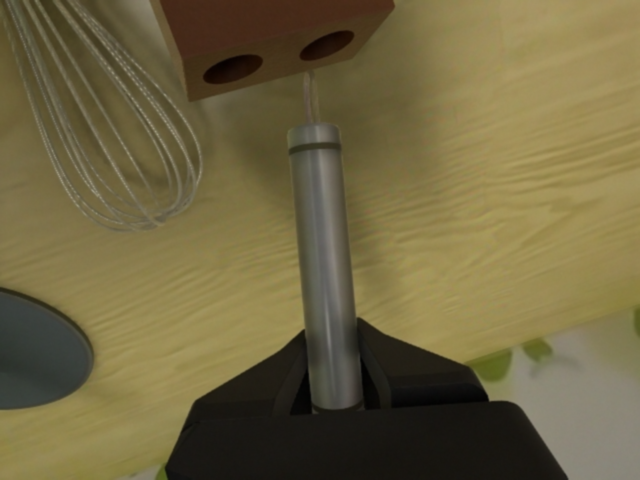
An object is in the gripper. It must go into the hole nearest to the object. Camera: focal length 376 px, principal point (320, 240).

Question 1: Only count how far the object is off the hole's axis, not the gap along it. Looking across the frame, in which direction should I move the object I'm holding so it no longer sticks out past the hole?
To the right.
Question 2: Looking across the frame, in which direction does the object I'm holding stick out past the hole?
To the left.
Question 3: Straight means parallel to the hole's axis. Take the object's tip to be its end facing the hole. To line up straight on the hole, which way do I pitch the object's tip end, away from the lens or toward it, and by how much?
Toward the lens, 7°
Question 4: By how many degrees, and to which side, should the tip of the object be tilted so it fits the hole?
14° to the left
